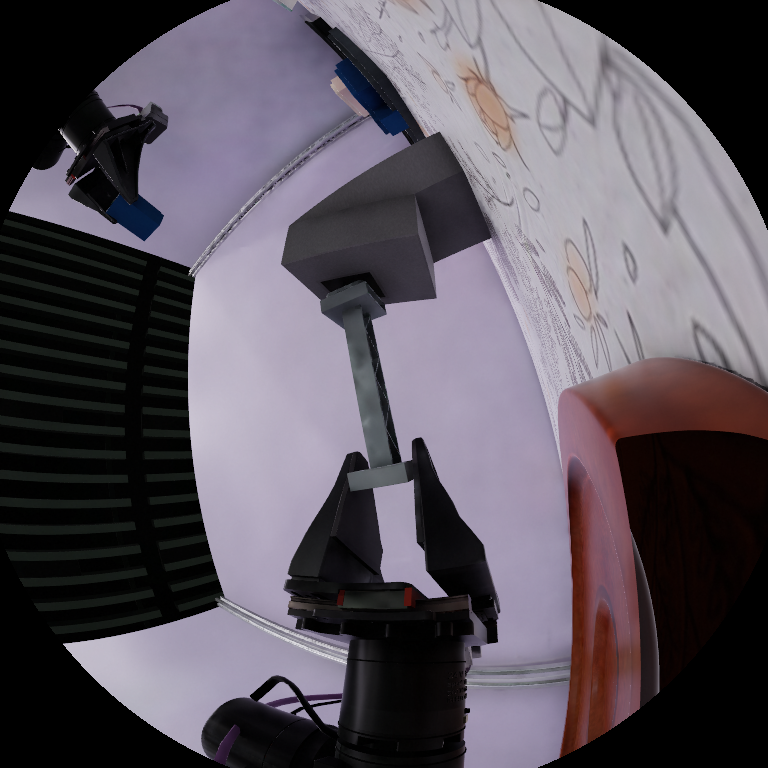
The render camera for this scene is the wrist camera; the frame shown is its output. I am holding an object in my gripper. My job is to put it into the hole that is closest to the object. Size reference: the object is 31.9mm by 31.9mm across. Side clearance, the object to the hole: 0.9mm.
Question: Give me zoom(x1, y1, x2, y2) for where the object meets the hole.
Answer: zoom(250, 220, 480, 450)
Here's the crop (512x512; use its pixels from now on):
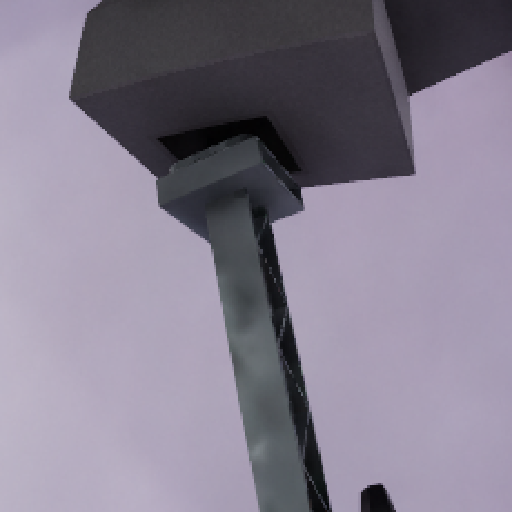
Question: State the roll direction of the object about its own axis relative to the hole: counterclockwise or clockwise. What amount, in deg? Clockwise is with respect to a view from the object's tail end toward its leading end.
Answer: counterclockwise, 4°
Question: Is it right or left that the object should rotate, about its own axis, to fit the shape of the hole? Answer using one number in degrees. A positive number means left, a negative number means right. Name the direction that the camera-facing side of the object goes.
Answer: -4
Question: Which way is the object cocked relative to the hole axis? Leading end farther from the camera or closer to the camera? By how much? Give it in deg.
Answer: farther, 6°
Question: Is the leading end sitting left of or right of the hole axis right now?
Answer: left
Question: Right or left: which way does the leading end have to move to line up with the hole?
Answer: right
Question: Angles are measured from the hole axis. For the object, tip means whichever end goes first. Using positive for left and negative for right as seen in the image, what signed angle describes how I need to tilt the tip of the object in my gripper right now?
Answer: -11°
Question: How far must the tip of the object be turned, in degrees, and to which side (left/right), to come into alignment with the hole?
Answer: 11 degrees, right
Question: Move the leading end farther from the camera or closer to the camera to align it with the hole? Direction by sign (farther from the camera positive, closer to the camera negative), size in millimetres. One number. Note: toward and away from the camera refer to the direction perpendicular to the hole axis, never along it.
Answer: 0
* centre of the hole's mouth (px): (232, 154)
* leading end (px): (227, 168)
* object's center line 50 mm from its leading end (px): (257, 323)
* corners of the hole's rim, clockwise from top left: (156, 138), (266, 115), (301, 171), (204, 186)
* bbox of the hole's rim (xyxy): [156, 115, 301, 186]
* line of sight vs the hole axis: 60°
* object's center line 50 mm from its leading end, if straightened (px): (221, 332)
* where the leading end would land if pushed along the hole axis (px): (228, 153)
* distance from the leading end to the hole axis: 1 mm
